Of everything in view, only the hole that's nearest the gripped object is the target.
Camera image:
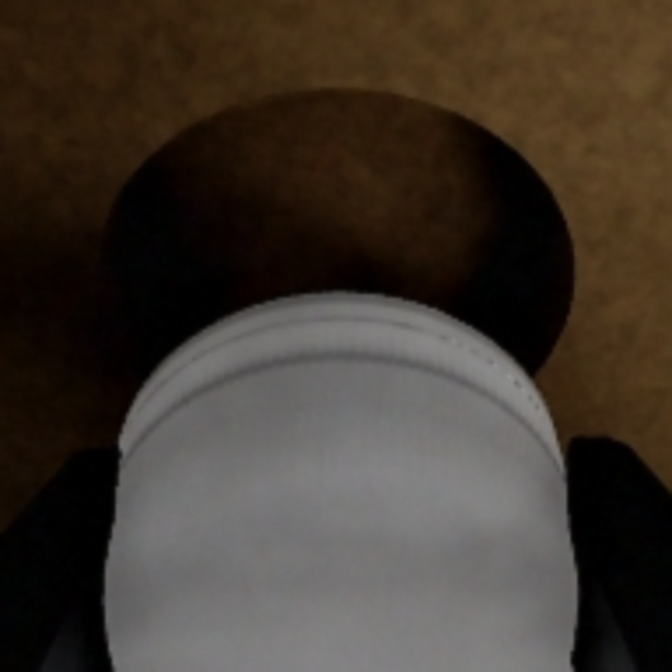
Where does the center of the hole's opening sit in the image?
(336, 289)

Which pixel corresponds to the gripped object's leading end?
(338, 474)

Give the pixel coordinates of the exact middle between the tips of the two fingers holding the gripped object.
(338, 525)

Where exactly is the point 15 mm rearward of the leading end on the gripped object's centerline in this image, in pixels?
(338, 638)

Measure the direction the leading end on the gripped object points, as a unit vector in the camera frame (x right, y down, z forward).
[-0.03, -0.41, 0.91]

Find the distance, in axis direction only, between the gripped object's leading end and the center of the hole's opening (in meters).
0.0088 m

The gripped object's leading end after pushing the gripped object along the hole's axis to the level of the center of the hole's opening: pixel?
(339, 386)

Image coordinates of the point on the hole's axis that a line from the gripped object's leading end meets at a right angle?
(335, 373)

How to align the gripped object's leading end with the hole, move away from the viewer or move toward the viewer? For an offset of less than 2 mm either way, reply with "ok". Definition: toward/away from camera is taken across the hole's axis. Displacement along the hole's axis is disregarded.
toward

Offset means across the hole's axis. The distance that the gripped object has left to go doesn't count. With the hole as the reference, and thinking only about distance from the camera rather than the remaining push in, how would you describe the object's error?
Further from the camera than the target

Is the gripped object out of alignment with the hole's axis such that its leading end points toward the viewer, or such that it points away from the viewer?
away

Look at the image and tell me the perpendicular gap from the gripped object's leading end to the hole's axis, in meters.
0.0101 m

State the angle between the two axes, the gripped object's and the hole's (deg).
6.5°
